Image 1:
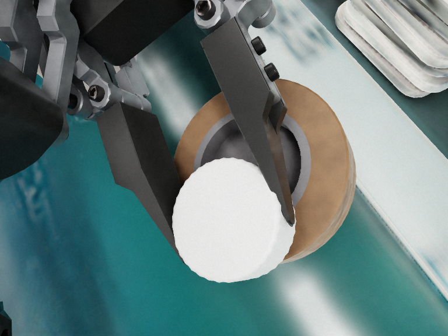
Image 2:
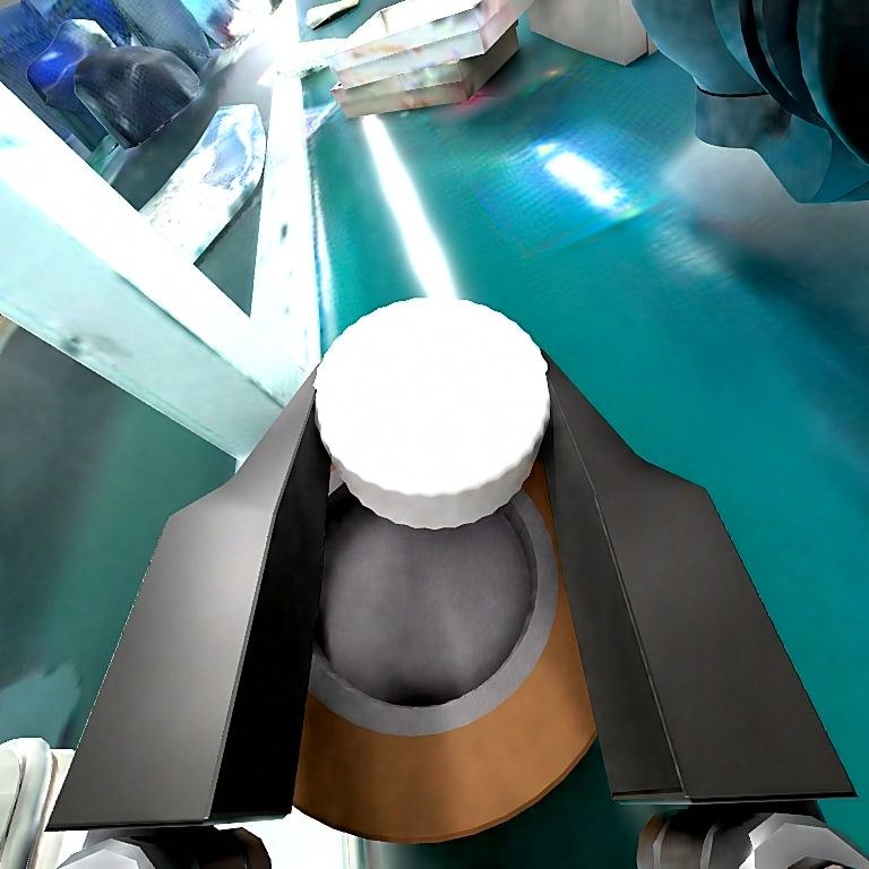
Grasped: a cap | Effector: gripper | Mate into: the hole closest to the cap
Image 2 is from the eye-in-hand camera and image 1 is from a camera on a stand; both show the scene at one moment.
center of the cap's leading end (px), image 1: x=242, y=221
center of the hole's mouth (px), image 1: x=246, y=166
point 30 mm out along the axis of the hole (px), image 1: x=203, y=142
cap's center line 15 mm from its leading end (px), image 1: x=219, y=216
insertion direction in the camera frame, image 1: [0.49, 0.23, 0.84]
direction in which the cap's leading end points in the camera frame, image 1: [0.49, 0.23, 0.84]
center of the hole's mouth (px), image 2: x=414, y=565
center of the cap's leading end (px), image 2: x=434, y=430
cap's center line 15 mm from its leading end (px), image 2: x=431, y=381
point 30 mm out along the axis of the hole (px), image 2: x=395, y=504
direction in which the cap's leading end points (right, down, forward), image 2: [0.04, 0.49, 0.87]
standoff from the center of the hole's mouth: 10 mm
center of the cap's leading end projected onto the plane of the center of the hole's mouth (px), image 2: x=436, y=455
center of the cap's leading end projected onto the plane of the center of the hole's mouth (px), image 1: x=253, y=223

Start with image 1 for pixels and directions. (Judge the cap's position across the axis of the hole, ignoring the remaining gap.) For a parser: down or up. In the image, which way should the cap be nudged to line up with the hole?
up

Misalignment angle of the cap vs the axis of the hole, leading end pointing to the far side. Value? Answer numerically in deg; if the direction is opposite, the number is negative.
0

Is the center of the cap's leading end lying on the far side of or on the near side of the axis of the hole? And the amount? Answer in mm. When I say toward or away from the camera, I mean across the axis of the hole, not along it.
near side, 11 mm

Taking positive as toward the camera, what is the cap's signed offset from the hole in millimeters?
+11 mm
